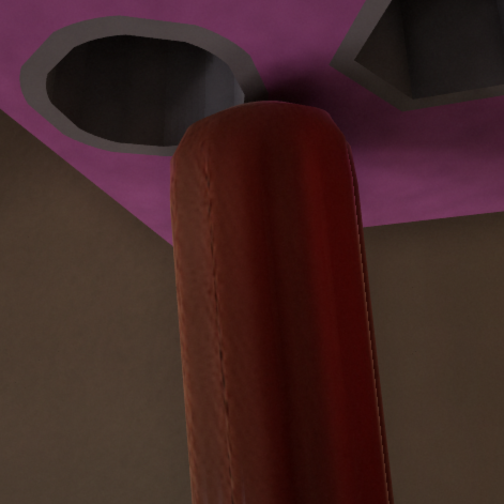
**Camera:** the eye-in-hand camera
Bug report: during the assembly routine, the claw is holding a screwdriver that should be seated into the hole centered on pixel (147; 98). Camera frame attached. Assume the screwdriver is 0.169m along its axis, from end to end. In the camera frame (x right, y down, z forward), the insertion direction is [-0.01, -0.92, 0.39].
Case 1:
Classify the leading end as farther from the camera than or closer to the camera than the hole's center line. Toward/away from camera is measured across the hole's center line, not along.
closer
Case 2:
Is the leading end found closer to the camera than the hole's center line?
yes
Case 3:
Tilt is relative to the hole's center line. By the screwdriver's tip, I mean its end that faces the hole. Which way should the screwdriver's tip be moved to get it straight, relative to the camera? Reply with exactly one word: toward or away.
away
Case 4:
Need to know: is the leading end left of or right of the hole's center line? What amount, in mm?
right, 10.7 mm
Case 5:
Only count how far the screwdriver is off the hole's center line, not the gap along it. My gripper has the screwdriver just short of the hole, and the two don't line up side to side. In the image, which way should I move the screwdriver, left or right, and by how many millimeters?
Left, 10.7 mm
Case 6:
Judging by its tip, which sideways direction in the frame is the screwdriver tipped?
Left
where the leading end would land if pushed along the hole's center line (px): (256, 96)
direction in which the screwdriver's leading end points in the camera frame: [-0.09, -0.99, 0.12]
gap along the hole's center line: 1.4 mm
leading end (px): (256, 108)
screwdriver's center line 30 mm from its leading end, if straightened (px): (261, 433)
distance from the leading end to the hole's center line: 10.8 mm
